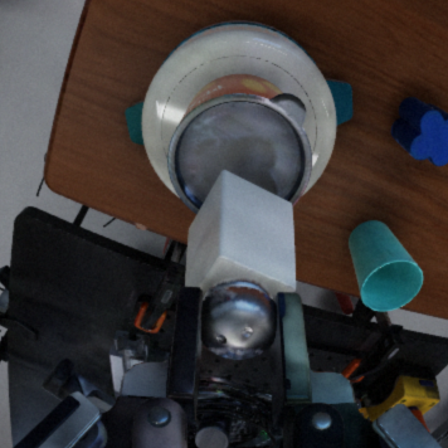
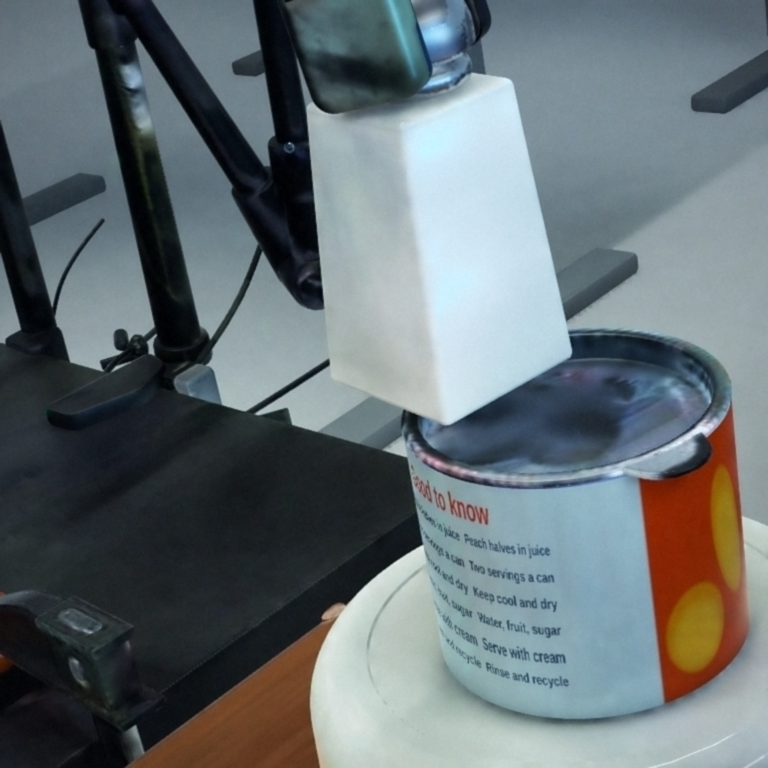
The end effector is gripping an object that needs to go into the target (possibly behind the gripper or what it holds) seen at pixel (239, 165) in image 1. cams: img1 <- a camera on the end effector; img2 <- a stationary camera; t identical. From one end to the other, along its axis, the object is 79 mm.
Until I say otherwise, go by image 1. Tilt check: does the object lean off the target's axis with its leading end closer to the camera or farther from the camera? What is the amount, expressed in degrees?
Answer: 2° farther
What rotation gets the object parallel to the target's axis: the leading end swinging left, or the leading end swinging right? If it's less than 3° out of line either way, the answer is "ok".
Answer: ok
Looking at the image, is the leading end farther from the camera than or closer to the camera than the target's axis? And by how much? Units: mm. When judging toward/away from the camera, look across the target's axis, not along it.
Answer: 22.3 mm farther
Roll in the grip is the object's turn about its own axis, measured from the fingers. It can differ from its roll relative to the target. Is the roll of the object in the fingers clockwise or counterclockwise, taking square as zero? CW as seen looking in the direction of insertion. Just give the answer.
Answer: clockwise
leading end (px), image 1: (239, 216)
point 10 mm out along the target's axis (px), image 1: (239, 175)
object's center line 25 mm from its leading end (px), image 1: (239, 246)
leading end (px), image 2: (451, 369)
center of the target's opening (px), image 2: (563, 397)
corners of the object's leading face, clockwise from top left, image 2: (328, 382), (455, 317), (576, 357), (447, 429)
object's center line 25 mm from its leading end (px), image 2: (435, 254)
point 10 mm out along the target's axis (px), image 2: (557, 351)
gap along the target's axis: 5.9 mm
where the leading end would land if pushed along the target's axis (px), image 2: (455, 396)
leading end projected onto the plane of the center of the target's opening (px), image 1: (239, 210)
